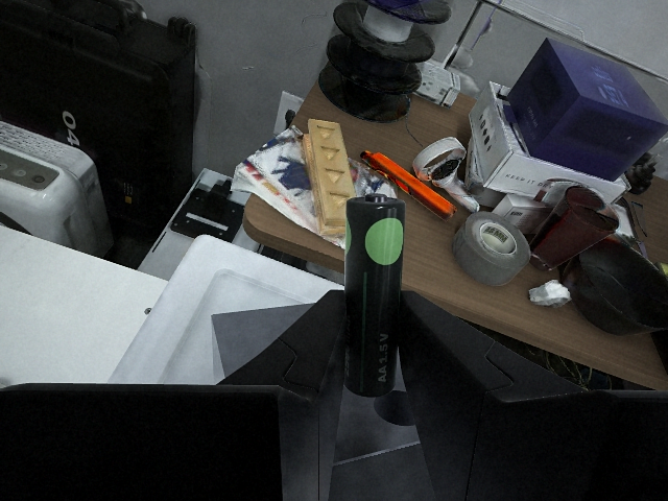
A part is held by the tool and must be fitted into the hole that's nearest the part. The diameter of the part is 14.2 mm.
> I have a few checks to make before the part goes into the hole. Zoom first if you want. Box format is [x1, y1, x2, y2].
[180, 130, 530, 480]
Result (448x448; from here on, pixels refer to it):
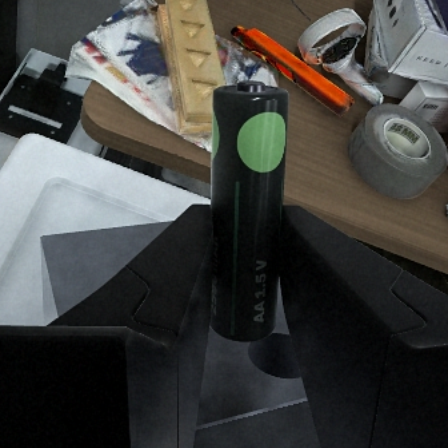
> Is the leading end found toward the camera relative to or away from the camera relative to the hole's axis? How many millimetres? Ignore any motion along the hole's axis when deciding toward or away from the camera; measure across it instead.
3.4 mm toward
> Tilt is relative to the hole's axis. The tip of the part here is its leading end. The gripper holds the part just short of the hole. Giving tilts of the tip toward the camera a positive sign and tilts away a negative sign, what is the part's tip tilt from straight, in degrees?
+1.9°
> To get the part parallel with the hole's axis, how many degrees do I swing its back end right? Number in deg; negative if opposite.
2.7
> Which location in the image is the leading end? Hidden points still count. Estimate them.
[241, 324]
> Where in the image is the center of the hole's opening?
[282, 354]
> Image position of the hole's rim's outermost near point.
[281, 378]
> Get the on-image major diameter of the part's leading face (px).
68
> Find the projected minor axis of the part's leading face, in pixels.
38
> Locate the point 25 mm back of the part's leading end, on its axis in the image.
[246, 212]
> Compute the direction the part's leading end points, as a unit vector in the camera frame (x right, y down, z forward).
[-0.01, 0.96, 0.26]
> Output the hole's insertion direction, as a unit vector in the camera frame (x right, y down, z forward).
[-0.05, 0.95, 0.30]
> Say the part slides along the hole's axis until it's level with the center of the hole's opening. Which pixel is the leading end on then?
[238, 357]
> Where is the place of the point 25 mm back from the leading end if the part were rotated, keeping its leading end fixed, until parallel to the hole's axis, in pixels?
[251, 214]
